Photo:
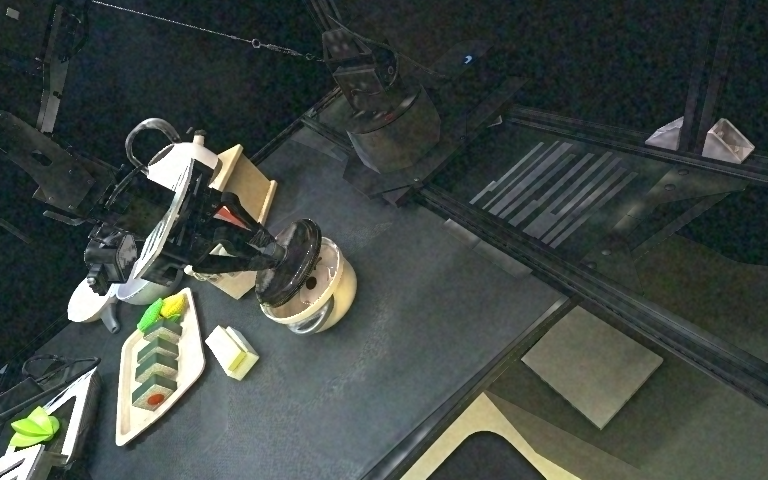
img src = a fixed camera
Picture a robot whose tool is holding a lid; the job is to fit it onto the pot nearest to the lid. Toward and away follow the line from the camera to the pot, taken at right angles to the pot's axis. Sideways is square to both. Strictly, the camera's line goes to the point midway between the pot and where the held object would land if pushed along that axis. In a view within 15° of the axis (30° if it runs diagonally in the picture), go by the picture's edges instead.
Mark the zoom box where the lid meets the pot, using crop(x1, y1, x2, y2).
crop(220, 200, 370, 350)
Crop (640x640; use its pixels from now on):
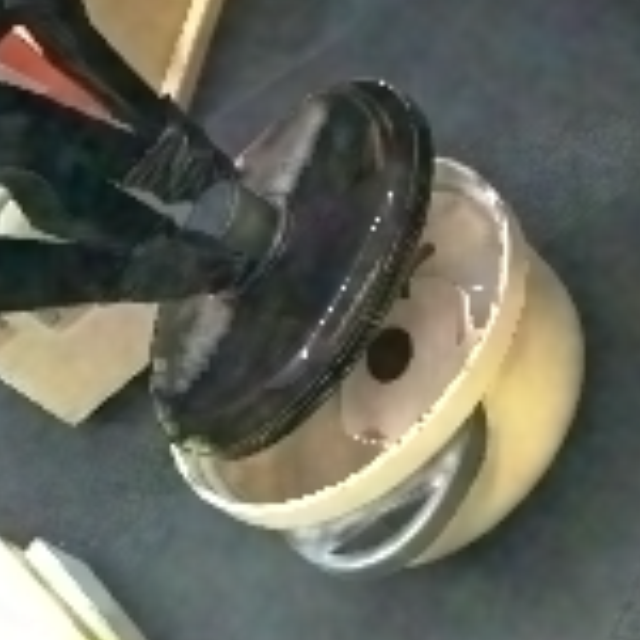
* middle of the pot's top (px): (334, 320)
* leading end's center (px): (297, 266)
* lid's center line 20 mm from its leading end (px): (237, 235)
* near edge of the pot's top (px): (438, 410)
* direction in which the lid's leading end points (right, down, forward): [0.65, 0.46, 0.61]
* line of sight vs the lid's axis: 63.8 deg
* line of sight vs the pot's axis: 53.4 deg
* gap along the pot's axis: 14.8 mm
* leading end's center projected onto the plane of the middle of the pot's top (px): (330, 294)

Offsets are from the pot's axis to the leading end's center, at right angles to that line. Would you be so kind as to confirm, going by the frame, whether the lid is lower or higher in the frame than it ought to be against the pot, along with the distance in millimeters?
Higher, 4.8 mm

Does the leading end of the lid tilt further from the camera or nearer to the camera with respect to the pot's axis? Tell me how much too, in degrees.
nearer, 7.4 deg

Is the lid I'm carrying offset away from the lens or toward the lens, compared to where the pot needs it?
It's offset away from the lens.

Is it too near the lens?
No

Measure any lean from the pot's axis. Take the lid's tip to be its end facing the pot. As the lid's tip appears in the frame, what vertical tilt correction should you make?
Tip tilted down
